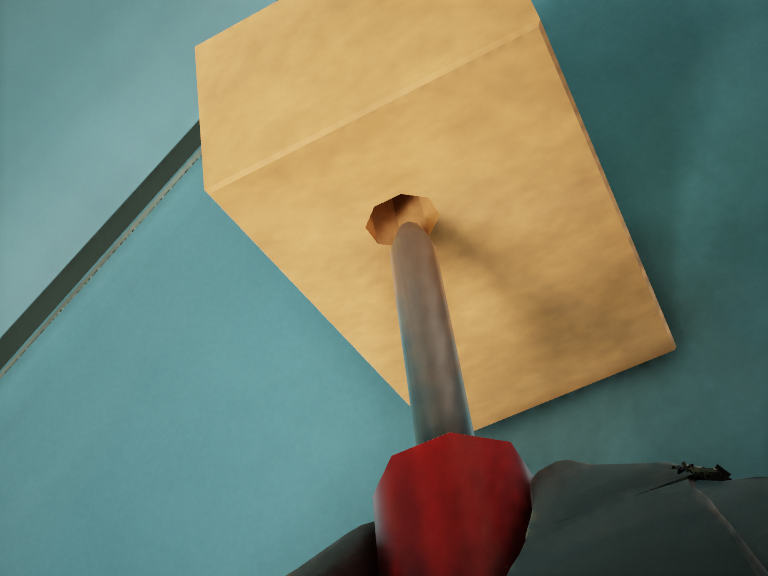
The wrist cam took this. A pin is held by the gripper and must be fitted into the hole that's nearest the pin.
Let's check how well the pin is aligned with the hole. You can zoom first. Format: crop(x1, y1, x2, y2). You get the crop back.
crop(220, 120, 560, 460)
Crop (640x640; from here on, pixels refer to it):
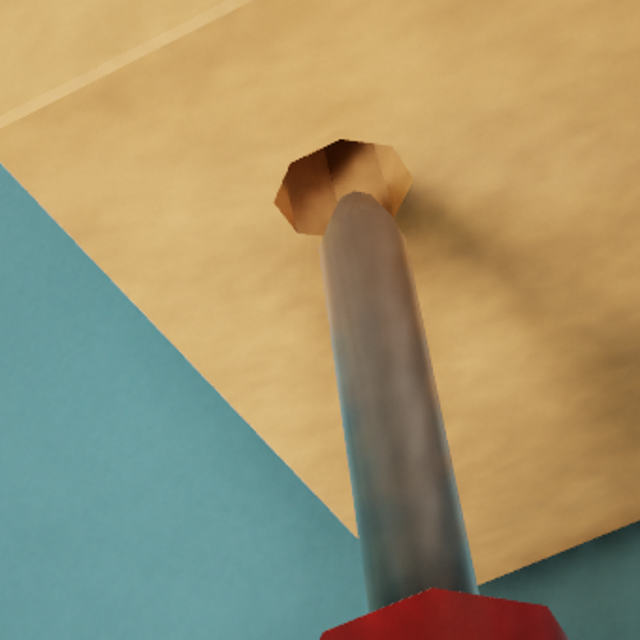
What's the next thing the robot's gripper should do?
Swing the pin's back end 3 deg right and 11 deg away from the camera, pivoting on its leading end. Then guide it straight in.
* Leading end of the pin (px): (355, 206)
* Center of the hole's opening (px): (343, 190)
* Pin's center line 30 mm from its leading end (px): (416, 557)
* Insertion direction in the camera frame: [-0.17, -0.75, 0.64]
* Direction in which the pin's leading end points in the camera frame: [-0.08, -0.63, 0.77]
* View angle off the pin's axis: 36 deg
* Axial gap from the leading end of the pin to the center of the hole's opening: 1.5 mm
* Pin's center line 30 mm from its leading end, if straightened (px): (464, 615)
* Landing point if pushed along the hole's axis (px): (351, 189)
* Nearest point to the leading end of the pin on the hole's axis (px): (348, 207)
